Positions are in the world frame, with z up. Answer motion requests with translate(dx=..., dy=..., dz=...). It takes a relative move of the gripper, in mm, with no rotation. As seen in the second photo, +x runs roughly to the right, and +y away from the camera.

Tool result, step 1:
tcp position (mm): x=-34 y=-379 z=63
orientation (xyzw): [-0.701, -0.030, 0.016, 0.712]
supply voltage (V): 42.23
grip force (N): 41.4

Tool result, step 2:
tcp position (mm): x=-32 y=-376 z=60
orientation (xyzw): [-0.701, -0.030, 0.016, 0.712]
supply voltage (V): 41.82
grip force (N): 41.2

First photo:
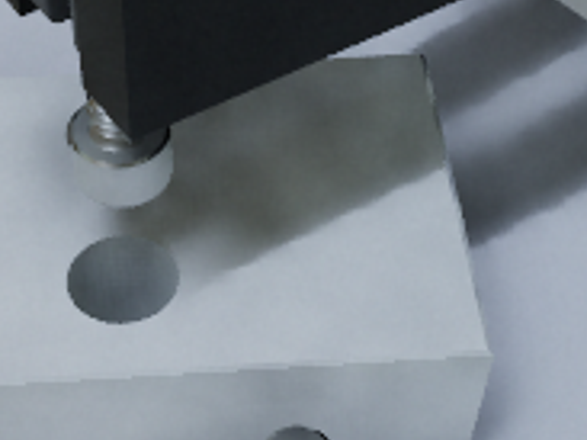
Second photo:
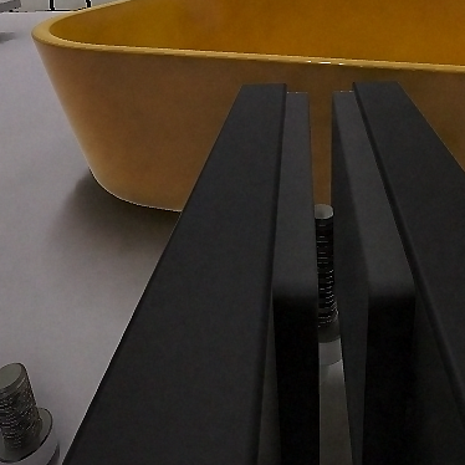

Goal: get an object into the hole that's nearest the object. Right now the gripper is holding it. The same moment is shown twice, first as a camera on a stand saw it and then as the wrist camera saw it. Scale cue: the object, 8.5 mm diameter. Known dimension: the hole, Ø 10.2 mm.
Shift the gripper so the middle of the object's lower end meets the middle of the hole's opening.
translate(dx=-4, dy=3, dz=-9)

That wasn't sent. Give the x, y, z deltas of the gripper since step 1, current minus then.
x=2 y=3 z=-3
